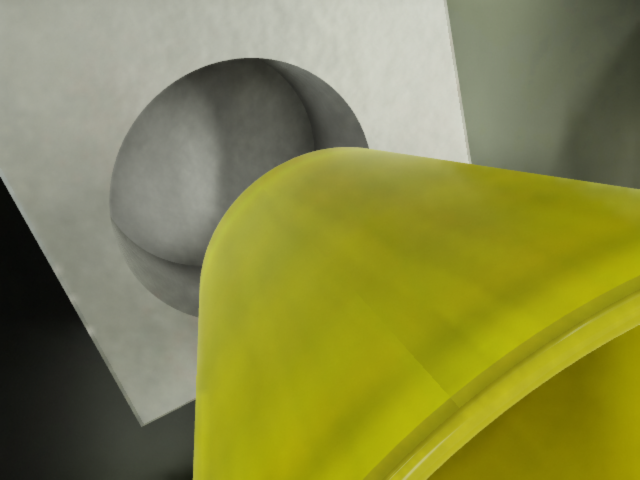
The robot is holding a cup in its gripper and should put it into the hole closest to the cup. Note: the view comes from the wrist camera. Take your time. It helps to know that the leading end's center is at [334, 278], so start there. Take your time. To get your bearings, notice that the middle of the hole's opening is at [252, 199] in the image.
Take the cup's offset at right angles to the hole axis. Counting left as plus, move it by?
6.2 mm
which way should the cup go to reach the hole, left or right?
left
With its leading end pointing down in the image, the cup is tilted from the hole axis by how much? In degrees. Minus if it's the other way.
1
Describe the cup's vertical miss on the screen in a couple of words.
Too far down
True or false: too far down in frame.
True
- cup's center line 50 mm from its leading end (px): [462, 429]
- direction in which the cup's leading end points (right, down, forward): [-0.31, -0.34, 0.89]
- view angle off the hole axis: 25°
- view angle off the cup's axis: 31°
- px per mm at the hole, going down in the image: 3.9
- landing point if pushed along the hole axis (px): [277, 226]
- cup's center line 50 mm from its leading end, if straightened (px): [494, 425]
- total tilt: 6°
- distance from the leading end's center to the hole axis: 10.0 mm
